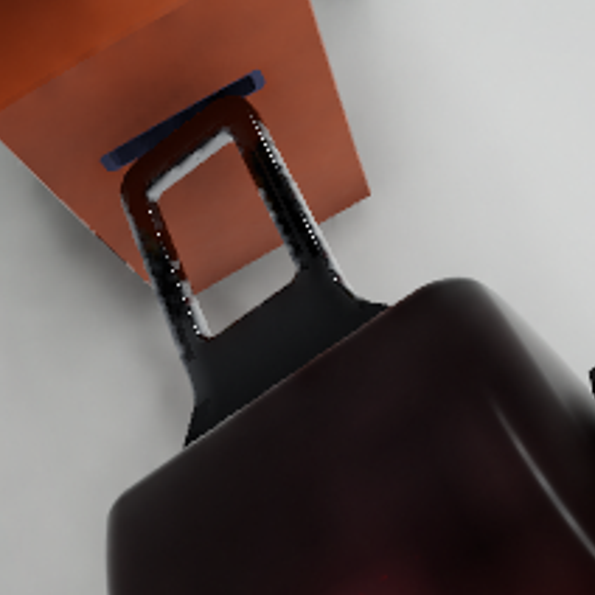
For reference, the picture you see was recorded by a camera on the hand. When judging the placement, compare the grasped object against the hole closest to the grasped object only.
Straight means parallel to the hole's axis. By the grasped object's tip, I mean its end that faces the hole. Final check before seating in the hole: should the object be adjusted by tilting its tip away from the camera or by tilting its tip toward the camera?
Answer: It should be adjusted by tilting its tip 9° toward the camera.
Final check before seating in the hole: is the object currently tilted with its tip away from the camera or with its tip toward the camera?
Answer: It is tilted with its tip 9° away from the camera.
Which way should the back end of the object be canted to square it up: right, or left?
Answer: It should be canted right.
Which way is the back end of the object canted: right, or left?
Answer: It's canted left.
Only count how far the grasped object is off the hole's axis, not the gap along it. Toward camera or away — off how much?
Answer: 5 mm toward the camera.
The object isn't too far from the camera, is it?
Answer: No, it isn't.
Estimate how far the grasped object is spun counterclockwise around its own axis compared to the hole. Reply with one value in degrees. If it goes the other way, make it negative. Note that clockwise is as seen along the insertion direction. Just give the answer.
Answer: 13
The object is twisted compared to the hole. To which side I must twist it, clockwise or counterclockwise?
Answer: Clockwise
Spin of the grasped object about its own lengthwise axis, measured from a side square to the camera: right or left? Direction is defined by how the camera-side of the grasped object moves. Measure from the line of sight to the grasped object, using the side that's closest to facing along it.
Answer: Left
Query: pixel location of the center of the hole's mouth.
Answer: (183, 121)
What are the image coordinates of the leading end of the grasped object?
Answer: (178, 135)
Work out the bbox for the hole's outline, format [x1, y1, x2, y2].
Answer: [107, 73, 257, 168]
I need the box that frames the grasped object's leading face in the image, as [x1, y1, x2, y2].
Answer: [117, 85, 242, 182]
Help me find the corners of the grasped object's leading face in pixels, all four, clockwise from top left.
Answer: (117, 172), (230, 85), (242, 97), (130, 182)
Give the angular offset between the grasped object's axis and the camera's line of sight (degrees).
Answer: 47
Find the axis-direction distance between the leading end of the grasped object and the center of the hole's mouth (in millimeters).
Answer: 5
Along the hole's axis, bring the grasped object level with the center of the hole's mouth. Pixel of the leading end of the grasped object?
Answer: (165, 107)
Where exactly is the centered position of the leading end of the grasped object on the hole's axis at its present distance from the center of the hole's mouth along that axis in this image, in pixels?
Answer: (196, 148)
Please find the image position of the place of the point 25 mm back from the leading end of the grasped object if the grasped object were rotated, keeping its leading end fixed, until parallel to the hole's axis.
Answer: (262, 300)
